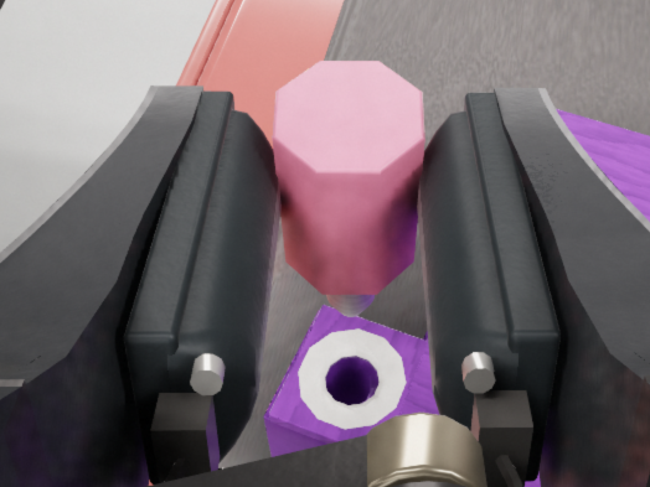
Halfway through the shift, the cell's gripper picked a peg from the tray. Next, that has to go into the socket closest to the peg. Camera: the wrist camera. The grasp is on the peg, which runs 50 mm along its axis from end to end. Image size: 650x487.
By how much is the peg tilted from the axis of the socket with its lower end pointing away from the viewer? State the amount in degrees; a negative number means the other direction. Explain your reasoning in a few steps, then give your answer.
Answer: If it were straight, the peg would be seen about 30° from end-on
It's seen about 29° from end-on
Its top leans 30 - 29 = 1° toward the viewer, so its lower end points away from the viewer
Answer: +1

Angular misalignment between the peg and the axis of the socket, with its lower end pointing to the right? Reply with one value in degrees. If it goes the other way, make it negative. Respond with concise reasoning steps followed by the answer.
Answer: Lower end at [350, 306]
50 mm back along its center line: [349, 111]
If it were straight, that would be at [347, 108]
The difference has a component of 1.4 px to the right
At about 7.9 px/mm, that's 1.4 / 7.9 = 0.2 mm
Its top leans asin(0.2 / 50) = 0° that way
Answer: 0

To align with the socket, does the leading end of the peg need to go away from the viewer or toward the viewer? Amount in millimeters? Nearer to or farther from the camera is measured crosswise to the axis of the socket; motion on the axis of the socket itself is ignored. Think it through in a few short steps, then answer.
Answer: Lower end at [350, 306], socket at [352, 377]
Gap along the axis ≈ 18.4 mm
Pushed straight in, it lands at [351, 357]
Its miss has a component of 19.9 px away from the viewer
Scale that way ≈ 5.06 px/mm
Offset = 19.9 / 5.06 = 3.9 mm
Answer: 3.9 mm toward

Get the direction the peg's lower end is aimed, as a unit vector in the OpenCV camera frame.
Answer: [-0.03, 0.63, 0.78]

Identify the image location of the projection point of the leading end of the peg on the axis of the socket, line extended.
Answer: [351, 327]
